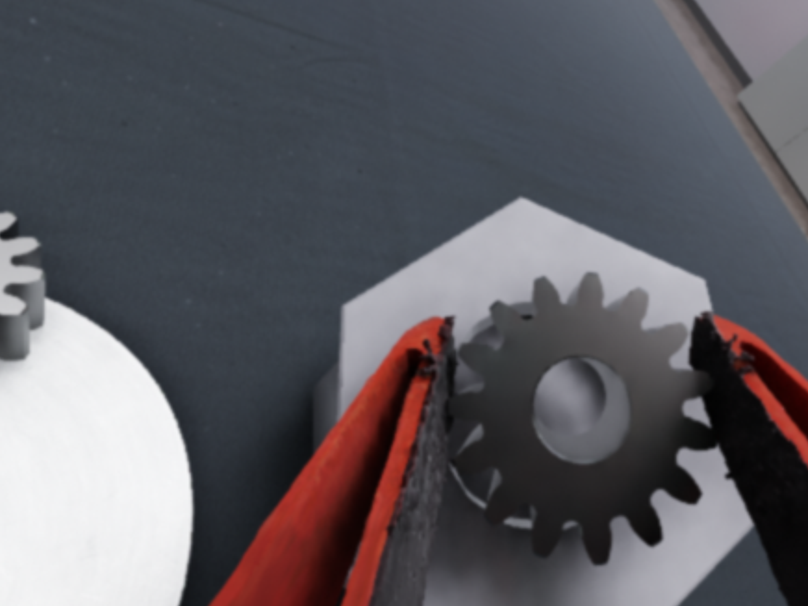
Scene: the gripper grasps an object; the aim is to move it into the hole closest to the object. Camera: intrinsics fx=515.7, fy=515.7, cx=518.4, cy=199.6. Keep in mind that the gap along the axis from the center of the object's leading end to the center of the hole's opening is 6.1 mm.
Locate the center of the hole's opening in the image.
(544, 405)

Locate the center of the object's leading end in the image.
(568, 395)

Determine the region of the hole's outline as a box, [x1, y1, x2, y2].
[436, 301, 648, 530]

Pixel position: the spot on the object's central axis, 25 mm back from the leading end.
(581, 407)

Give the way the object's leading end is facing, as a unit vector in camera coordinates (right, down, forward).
[0.01, 0.28, 0.96]

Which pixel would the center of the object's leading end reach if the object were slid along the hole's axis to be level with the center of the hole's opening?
(563, 397)

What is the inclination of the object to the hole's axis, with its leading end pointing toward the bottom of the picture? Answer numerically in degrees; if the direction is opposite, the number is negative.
-9

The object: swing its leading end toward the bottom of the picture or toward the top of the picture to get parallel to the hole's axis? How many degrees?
down, 9°

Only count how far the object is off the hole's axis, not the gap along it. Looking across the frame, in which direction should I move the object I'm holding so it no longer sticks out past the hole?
To the left.

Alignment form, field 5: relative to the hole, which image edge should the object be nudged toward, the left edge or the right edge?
Left edge

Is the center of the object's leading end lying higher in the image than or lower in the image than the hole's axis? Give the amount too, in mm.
higher, 1.6 mm

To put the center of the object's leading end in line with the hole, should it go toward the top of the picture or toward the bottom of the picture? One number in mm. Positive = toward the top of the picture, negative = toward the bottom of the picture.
-1.6

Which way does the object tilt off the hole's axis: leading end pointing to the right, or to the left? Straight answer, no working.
right

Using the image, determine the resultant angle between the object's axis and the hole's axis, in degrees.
11°
